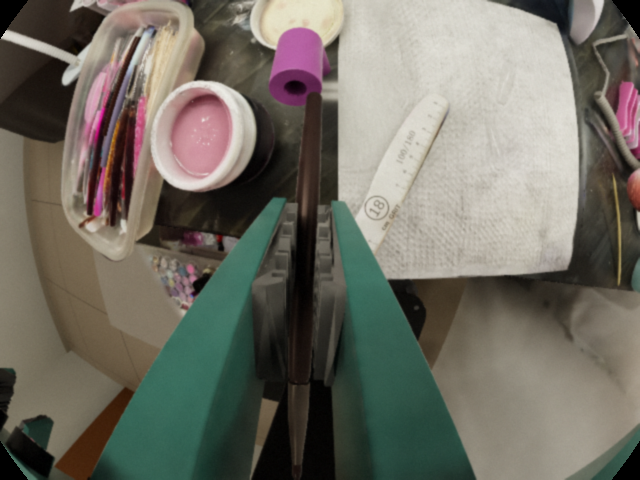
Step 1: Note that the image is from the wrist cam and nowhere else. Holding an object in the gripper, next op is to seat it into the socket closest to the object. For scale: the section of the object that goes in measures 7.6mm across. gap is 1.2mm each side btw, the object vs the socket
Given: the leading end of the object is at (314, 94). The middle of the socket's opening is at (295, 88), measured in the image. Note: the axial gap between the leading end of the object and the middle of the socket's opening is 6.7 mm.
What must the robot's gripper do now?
Tilt the object's tail end 6 degrees closer to the camera, pivoting on its leading end. Shift the object 8 mm left and 3 mm farther from the camera. Then guide it straight in.
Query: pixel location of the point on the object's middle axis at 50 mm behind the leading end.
(306, 211)
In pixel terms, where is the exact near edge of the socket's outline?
(295, 80)
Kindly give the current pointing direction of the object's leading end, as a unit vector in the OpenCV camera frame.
[0.05, -0.99, 0.15]
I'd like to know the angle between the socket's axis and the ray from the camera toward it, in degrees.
43 degrees
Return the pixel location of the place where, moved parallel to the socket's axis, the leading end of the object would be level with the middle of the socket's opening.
(315, 84)
